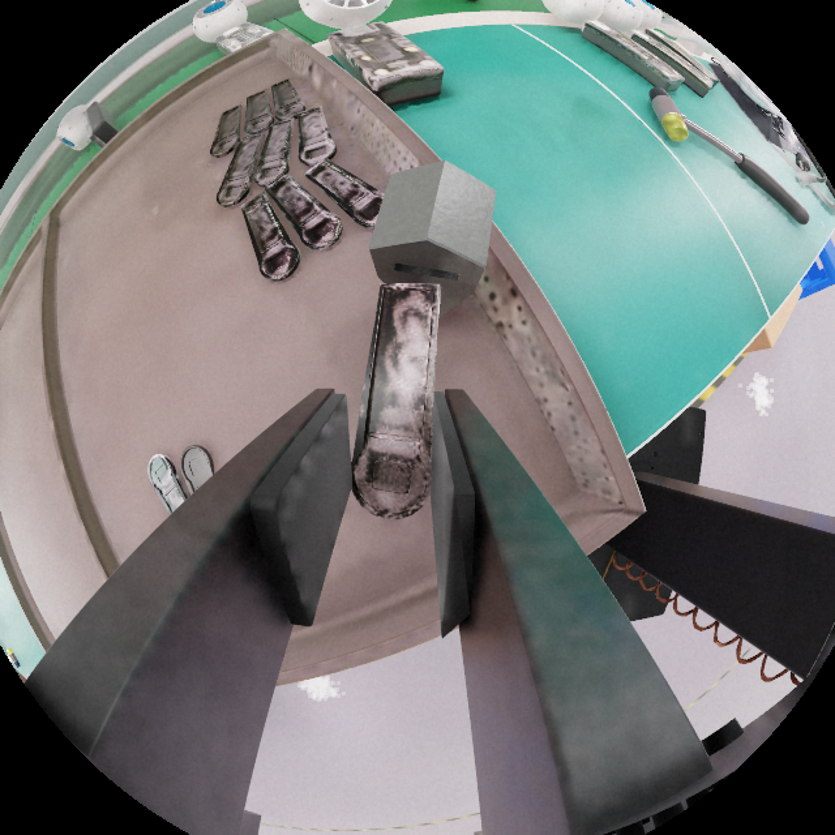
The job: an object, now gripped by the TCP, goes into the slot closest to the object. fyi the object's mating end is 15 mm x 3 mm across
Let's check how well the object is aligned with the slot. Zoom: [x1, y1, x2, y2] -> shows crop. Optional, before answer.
[310, 200, 600, 490]
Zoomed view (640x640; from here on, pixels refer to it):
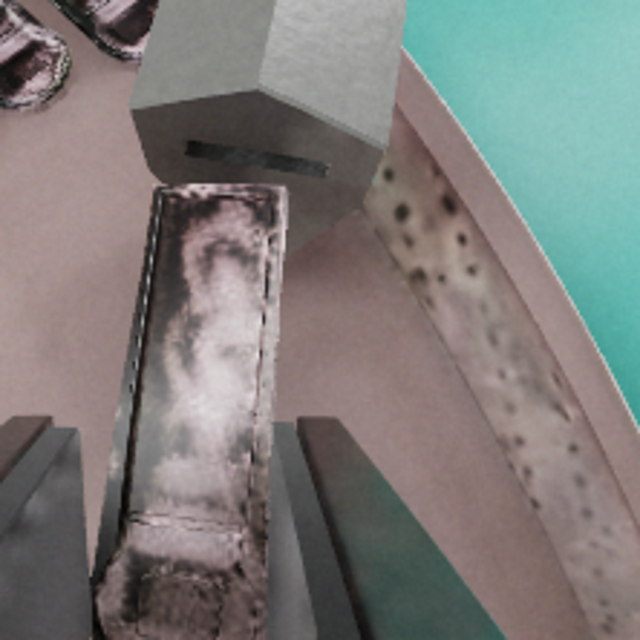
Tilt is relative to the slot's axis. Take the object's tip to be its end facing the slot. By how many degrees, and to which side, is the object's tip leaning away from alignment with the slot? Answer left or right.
5 degrees, left
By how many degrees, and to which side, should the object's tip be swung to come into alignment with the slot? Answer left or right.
5 degrees, right
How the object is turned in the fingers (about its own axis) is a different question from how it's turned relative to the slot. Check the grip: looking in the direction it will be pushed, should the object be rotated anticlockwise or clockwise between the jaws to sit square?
It should be rotated clockwise between the jaws.
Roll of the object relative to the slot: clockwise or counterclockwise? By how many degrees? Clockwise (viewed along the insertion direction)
9° counterclockwise
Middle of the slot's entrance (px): (255, 158)
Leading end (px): (221, 187)
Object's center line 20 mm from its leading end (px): (201, 364)
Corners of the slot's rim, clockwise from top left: (181, 139), (329, 163), (325, 179), (185, 155)
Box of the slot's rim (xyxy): [181, 139, 329, 179]
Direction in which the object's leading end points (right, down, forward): [0.10, -1.00, -0.01]
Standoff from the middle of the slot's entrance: 5 mm
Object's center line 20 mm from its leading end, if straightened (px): (184, 362)
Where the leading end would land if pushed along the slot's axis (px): (229, 150)
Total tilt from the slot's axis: 5°
